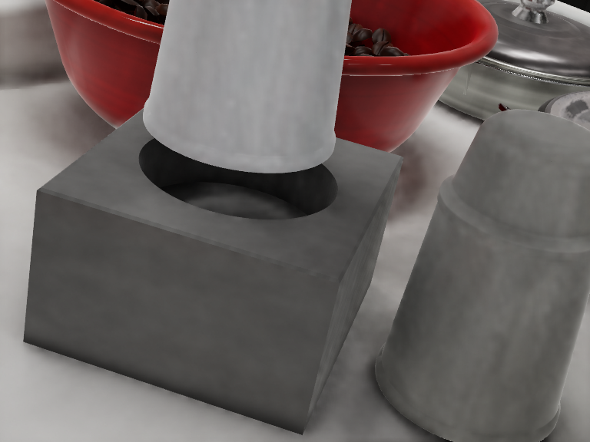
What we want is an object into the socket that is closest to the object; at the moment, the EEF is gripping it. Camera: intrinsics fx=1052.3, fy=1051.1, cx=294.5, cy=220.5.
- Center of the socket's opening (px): (239, 170)
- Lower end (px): (239, 130)
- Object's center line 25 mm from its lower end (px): (256, 31)
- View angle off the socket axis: 65°
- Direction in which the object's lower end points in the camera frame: [-0.18, 0.87, 0.45]
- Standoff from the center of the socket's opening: 9.2 mm
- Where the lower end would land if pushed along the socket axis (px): (232, 165)
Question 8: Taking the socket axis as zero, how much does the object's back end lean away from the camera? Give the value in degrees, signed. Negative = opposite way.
0
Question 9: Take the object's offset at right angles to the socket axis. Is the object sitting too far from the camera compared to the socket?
Yes
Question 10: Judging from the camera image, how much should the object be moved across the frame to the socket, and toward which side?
1.8 mm toward the right
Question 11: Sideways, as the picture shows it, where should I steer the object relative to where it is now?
Further right
